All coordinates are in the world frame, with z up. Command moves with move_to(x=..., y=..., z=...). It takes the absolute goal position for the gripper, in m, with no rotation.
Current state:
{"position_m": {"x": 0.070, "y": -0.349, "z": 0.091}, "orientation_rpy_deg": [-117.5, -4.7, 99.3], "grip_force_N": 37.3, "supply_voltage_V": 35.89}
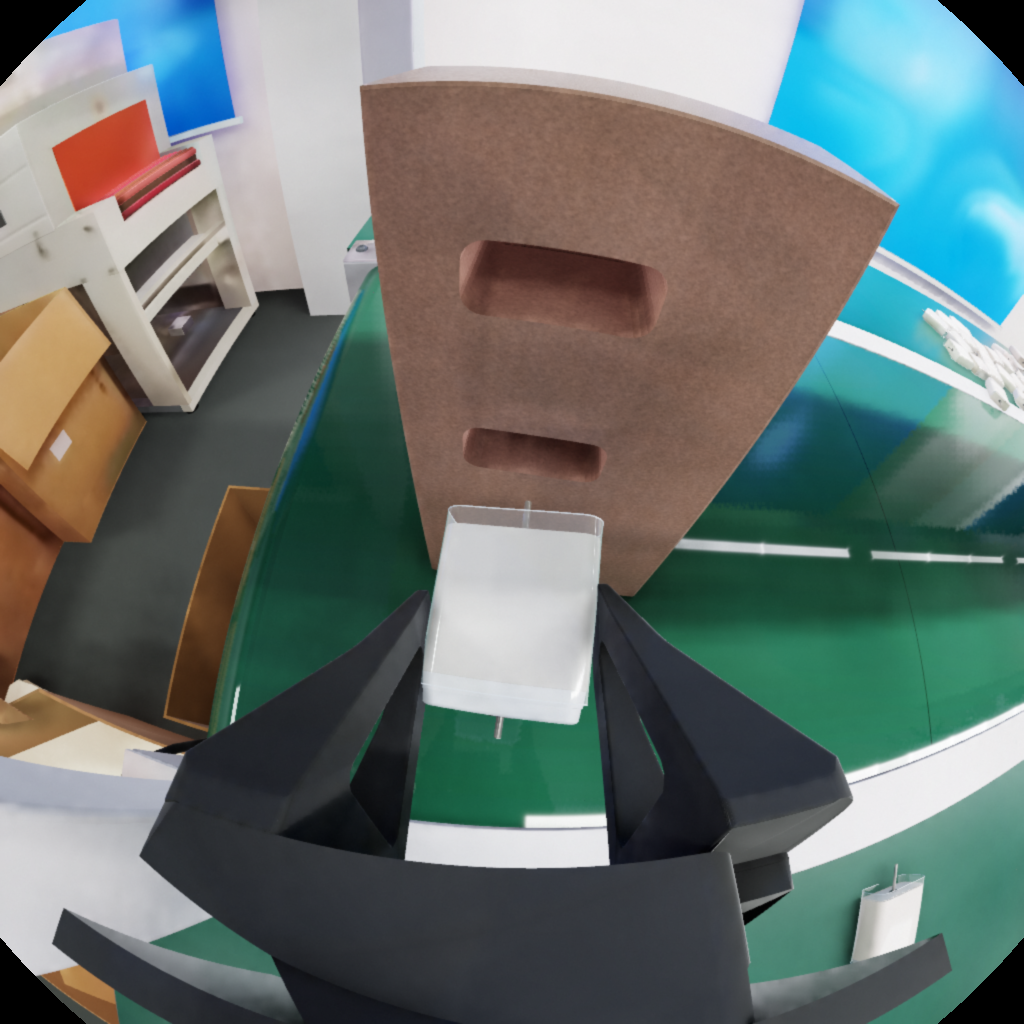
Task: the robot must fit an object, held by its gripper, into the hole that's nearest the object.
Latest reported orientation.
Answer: [-117.5, -4.7, 99.3]
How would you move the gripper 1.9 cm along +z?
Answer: move_to(x=0.070, y=-0.349, z=0.110)
